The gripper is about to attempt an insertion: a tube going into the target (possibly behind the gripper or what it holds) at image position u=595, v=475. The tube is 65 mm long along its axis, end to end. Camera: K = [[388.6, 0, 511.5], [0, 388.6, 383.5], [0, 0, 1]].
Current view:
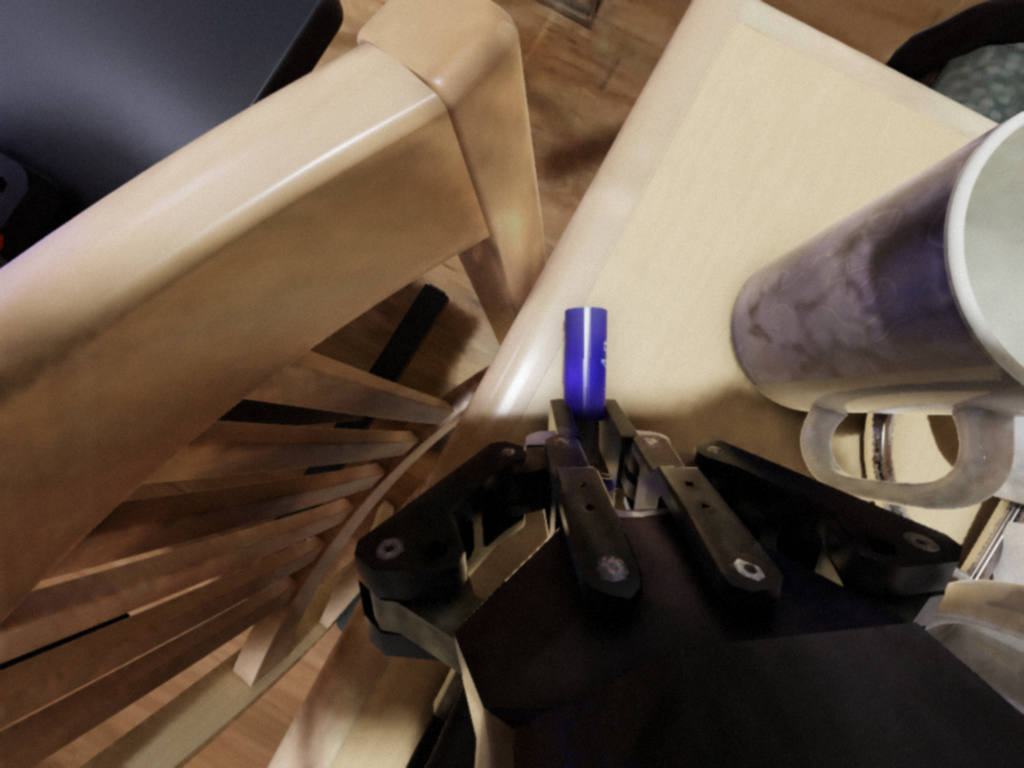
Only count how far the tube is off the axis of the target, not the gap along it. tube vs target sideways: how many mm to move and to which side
5.5 mm, right
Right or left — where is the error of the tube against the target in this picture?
Left
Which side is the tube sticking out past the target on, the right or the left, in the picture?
left
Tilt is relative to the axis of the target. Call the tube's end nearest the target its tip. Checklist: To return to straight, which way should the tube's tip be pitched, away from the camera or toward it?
The tip should be pitched 4° toward the camera.
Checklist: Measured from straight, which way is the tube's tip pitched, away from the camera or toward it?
The tip is pitched 4° away from the camera.
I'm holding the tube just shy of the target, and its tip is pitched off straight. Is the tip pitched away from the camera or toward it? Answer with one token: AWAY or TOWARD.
AWAY
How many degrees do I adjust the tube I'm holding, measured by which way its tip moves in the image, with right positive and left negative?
-3°
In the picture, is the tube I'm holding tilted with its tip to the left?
No
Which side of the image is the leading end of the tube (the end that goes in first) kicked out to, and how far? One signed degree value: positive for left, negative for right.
-3°
